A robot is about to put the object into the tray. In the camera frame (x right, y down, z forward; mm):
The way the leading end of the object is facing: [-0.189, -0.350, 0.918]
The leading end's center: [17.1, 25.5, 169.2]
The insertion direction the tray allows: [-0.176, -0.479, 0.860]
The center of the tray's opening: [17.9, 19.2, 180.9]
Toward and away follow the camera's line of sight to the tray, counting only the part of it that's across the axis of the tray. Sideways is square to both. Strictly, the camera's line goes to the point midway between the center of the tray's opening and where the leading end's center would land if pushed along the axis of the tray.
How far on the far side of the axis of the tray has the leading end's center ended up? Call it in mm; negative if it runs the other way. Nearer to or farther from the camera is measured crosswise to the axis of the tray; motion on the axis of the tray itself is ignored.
-1.4

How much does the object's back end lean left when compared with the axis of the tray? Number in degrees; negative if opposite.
-4

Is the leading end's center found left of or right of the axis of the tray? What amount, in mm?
left, 2.9 mm

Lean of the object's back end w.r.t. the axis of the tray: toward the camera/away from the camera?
toward
